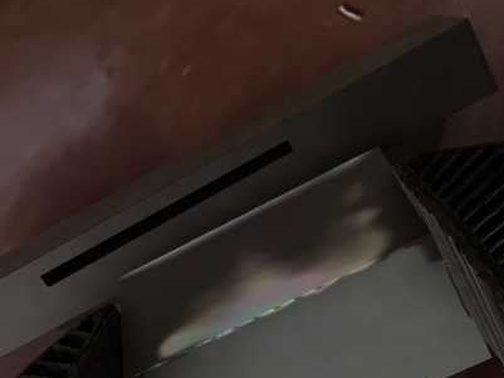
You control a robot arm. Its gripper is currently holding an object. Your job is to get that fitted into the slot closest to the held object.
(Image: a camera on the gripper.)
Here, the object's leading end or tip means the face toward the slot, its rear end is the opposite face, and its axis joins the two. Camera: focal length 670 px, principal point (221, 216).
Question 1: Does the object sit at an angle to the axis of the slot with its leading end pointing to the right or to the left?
left

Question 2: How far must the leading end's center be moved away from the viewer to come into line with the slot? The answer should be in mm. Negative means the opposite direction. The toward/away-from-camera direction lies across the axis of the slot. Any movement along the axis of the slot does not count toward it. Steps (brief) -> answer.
Leading end at (244, 217), slot at (163, 216)
Gap along the axis ≈ 4.4 mm
Pushed straight in, it lands at (243, 210)
Its miss has a component of 10.7 px toward the viewer
Scale that way ≈ 4.74 px/mm
Offset = 10.7 / 4.74 = 2.3 mm
Final answer: 2.3

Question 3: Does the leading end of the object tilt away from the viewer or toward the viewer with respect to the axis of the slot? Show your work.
Leading end at (244, 217)
20 mm back along its center line: (262, 288)
If it were straight, that would be at (249, 254)
The difference has a component of 36.1 px away from the viewer
At about 5.5 px/mm, that's 36.1 / 5.5 = 6.6 mm
Its rear end leans asin(6.6 / 20) = 19° that way, so its leading end points toward the viewer
Final answer: toward

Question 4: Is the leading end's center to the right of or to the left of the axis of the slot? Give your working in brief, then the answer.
Leading end at (244, 217), slot at (163, 216)
Gap along the axis ≈ 4.4 mm
Pushed straight in, it lands at (243, 210)
Its miss has a component of 79.7 px to the right
Scale that way ≈ 4.99 px/mm
Offset = 79.7 / 4.99 = 16.0 mm
Final answer: right

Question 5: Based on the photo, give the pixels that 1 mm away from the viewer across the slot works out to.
4.7

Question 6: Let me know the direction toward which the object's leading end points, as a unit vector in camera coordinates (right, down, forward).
[-0.13, -0.61, 0.78]
